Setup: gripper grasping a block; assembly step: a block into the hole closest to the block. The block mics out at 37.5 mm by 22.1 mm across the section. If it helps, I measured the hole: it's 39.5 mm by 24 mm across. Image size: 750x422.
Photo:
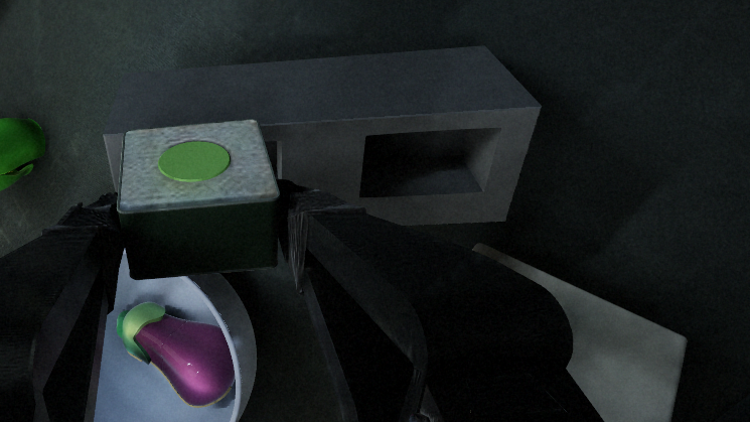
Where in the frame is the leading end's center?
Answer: (192, 156)

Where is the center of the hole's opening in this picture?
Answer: (221, 175)

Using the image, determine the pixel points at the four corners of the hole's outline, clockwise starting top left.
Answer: (157, 147), (281, 140), (281, 202), (166, 207)

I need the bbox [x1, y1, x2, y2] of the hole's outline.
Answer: [157, 140, 281, 207]

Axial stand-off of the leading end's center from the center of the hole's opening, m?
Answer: 0.017 m

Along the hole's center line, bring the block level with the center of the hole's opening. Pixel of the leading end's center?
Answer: (195, 128)

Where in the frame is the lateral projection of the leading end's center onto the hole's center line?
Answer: (220, 205)

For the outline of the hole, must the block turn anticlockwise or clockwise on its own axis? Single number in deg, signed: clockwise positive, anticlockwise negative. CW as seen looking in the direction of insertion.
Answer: -1.5

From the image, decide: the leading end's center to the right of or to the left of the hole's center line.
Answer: left

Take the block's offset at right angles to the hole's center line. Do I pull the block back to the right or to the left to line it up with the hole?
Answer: right

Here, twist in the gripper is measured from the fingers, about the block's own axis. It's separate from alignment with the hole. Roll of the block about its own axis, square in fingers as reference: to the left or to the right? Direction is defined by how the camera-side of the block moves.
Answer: left

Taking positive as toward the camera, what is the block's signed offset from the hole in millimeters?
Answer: +17 mm

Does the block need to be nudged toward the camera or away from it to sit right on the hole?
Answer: Away from it

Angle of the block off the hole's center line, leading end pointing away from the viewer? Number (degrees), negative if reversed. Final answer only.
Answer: -0.1

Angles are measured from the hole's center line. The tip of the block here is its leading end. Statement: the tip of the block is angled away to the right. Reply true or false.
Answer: false

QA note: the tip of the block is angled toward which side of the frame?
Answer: Left
